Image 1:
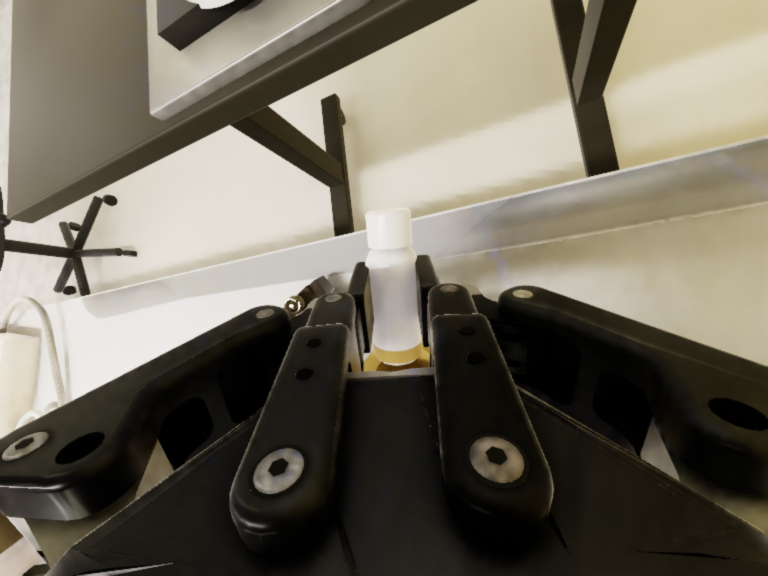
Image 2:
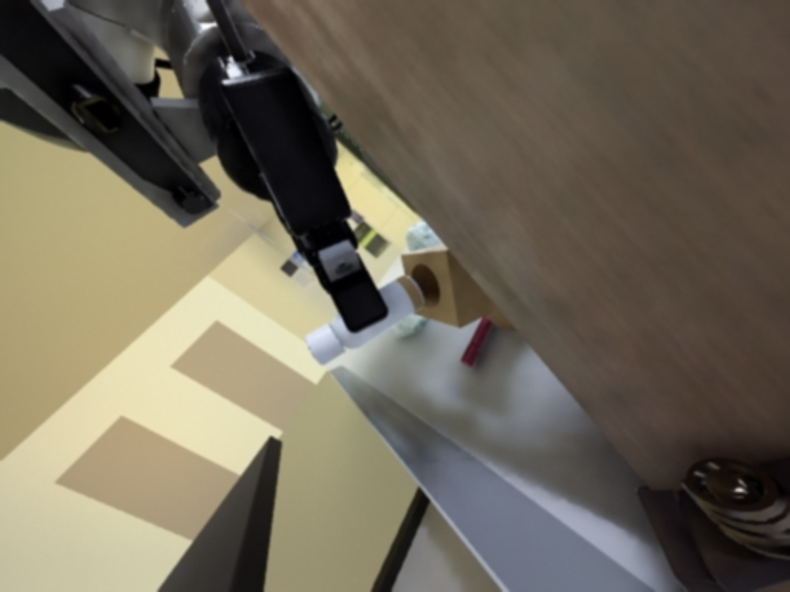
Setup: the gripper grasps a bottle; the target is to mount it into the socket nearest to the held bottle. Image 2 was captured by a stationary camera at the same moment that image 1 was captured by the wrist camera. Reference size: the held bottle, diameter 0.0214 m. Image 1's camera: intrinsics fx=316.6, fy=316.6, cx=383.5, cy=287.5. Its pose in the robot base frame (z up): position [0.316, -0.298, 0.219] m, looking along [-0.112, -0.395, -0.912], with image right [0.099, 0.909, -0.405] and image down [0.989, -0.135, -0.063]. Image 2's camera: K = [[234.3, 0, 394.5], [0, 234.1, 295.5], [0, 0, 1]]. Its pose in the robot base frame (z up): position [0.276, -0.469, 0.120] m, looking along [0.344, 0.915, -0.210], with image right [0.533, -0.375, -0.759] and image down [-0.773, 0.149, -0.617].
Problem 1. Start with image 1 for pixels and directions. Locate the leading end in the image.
(398, 354)
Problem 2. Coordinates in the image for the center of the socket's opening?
(403, 366)
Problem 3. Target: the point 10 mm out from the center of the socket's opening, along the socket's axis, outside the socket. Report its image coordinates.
(395, 349)
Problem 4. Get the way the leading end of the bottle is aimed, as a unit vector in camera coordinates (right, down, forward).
[0.08, 0.95, 0.31]
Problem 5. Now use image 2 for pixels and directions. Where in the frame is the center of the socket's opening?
(424, 286)
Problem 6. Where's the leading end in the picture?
(414, 290)
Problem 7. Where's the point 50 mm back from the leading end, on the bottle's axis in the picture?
(336, 337)
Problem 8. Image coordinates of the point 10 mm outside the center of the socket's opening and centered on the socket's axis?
(410, 291)
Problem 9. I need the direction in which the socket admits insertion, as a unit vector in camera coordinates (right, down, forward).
[0.85, -0.30, 0.43]
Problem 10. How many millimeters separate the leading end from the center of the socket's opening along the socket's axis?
7.0 mm
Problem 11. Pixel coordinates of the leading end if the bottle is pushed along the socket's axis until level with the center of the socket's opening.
(424, 286)
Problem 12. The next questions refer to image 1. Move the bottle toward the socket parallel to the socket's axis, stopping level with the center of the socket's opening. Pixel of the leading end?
(403, 366)
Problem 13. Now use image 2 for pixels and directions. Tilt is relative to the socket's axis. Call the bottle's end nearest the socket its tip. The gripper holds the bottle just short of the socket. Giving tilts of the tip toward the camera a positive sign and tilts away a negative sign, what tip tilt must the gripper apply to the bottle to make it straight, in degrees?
-12°
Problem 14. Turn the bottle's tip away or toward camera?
away
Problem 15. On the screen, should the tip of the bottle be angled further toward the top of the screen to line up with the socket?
No
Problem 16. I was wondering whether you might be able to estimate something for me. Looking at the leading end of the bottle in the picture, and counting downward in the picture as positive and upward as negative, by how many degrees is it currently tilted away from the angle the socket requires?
-11°
